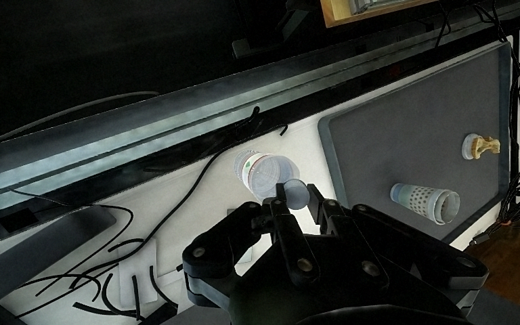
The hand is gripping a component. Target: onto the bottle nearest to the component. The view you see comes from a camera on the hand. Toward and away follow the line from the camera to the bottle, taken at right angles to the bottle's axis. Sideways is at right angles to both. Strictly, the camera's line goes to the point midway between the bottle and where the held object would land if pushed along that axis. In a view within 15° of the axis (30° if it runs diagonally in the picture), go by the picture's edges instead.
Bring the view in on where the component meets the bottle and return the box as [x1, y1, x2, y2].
[250, 130, 350, 230]
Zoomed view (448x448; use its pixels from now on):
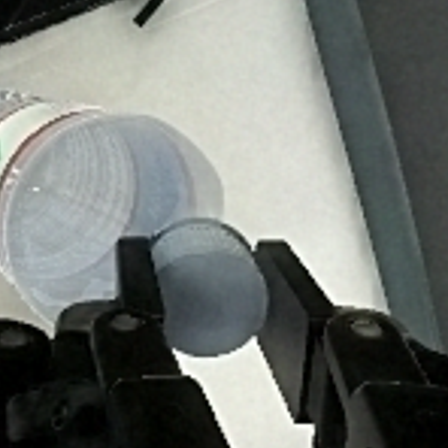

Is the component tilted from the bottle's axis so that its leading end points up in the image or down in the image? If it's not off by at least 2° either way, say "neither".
up

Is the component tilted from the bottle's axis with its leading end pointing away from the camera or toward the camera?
away

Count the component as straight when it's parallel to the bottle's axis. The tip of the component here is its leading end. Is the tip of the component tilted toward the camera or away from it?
away

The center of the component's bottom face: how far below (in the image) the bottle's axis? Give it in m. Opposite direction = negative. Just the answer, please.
-0.0002

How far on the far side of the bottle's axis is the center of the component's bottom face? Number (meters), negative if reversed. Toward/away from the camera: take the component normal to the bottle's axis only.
0.0002

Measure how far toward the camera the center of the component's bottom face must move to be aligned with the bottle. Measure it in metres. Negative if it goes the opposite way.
0.0002

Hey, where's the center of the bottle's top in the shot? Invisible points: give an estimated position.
(177, 262)

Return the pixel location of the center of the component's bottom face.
(195, 272)

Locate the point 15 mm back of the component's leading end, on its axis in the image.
(206, 302)

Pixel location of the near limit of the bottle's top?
(139, 240)

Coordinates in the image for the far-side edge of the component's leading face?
(243, 304)

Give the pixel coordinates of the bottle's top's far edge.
(213, 283)

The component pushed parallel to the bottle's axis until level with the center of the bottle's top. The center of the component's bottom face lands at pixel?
(178, 262)

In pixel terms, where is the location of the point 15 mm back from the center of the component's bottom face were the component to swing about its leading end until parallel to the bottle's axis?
(231, 293)
